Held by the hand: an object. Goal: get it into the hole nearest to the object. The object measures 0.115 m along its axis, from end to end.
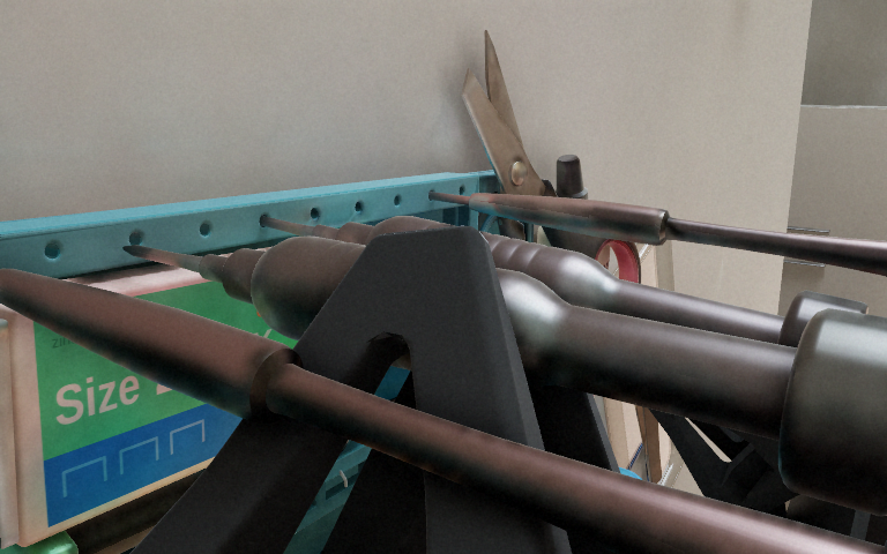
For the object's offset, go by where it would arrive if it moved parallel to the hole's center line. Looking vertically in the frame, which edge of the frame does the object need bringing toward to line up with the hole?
The top edge
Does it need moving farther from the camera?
Yes.
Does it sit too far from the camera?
No.
